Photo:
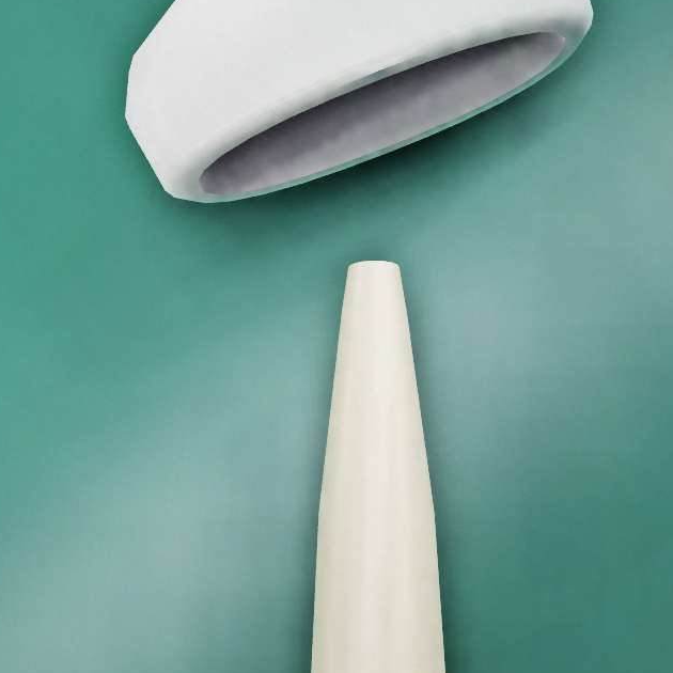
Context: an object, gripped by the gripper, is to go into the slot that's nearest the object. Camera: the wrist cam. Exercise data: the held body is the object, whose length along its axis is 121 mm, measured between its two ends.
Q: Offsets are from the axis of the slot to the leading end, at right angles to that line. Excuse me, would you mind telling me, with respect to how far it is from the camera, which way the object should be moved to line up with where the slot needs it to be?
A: Farther from the camera
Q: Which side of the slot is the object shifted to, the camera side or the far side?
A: The camera side, 1.0 mm.
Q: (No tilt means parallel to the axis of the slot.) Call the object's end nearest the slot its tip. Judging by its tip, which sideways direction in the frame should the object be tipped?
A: Left
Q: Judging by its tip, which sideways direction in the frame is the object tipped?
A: Right
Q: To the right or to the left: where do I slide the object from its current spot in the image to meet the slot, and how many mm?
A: To the right, 3.5 mm
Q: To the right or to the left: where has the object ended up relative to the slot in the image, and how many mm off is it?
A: To the left, 3.5 mm
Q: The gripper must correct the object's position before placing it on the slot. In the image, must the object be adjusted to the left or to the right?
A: To the right
